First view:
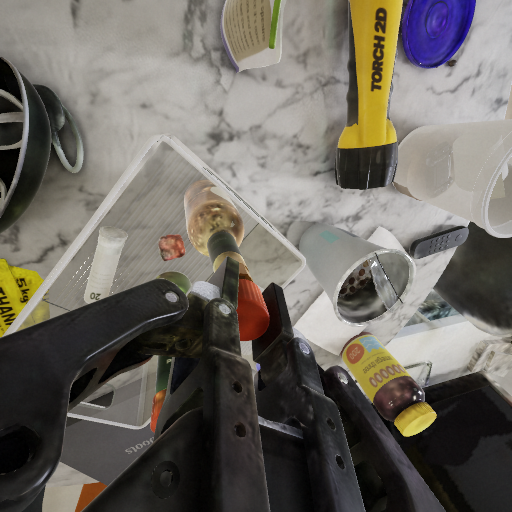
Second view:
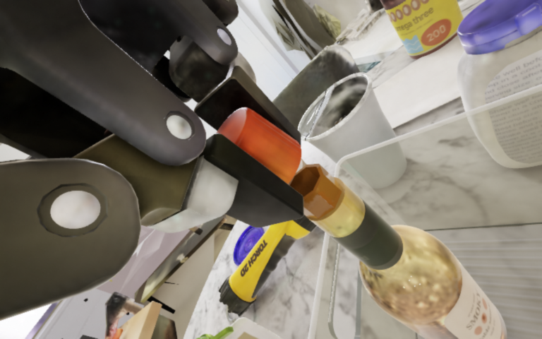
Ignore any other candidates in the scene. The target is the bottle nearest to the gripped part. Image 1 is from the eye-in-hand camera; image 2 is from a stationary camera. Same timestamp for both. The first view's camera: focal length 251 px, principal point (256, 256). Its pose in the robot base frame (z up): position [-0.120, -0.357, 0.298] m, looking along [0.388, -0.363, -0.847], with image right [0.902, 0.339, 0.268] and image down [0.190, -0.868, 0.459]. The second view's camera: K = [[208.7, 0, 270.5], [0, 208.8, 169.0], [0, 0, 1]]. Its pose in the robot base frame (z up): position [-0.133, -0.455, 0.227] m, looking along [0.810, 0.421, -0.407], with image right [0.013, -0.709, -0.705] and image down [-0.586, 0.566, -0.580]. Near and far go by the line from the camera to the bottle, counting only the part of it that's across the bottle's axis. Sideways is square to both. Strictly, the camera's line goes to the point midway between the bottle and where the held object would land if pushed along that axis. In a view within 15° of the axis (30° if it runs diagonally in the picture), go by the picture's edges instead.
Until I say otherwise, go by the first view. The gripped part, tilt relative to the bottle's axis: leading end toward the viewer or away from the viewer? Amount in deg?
Away, 6°
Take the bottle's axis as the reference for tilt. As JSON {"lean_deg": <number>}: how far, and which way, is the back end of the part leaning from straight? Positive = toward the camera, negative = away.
{"lean_deg": 6}
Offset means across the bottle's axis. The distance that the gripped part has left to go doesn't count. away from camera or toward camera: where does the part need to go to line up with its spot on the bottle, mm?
away from camera, 2 mm
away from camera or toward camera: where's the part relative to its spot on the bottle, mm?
toward camera, 2 mm
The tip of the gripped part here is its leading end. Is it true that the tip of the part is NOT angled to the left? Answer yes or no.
yes
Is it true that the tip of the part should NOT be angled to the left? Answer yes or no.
no
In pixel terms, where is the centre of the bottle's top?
(237, 286)
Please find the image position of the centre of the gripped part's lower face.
(240, 298)
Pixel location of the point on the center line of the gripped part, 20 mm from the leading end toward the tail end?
(243, 323)
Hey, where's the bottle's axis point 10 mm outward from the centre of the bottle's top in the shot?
(241, 297)
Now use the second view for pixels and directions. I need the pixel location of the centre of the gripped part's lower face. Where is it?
(276, 167)
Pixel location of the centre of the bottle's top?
(303, 182)
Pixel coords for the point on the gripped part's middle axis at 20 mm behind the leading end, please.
(231, 135)
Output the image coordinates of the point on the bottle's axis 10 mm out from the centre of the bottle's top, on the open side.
(285, 167)
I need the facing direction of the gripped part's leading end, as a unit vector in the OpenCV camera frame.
[0.70, 0.48, 0.53]
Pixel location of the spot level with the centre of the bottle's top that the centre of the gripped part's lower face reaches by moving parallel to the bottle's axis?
(300, 187)
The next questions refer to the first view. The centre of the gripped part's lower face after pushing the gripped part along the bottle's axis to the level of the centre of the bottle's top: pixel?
(235, 283)
